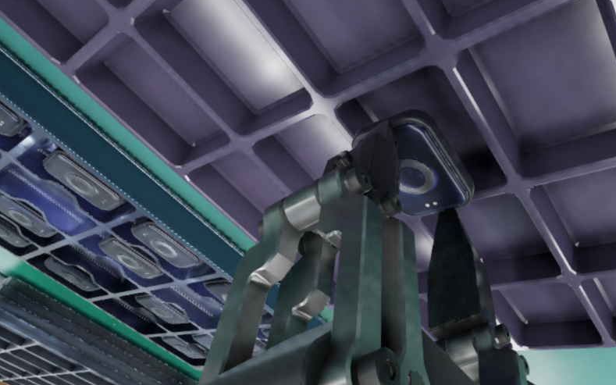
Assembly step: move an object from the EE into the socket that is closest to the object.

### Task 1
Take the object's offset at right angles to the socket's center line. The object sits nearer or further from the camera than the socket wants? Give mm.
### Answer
Further, 2.6 mm.
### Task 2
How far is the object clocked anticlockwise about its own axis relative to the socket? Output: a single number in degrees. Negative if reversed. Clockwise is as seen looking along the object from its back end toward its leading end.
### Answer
-1
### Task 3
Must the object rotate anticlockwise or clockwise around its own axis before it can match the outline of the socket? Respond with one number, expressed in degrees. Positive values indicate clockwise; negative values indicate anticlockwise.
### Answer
-1
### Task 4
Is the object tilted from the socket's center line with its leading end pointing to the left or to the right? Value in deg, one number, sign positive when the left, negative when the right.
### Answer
1
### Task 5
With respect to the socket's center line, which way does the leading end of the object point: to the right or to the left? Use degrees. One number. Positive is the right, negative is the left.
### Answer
-1
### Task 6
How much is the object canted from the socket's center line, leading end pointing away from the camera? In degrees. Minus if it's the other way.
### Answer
1
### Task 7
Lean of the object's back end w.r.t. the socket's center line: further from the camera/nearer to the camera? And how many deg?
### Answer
1° nearer
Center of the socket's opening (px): (421, 147)
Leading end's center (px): (416, 161)
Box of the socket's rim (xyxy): [329, 60, 511, 209]
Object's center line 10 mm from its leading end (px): (411, 176)
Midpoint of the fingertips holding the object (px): (416, 167)
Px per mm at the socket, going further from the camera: 1.7
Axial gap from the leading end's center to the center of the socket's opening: 7.1 mm
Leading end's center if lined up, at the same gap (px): (417, 157)
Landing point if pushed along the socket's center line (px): (420, 151)
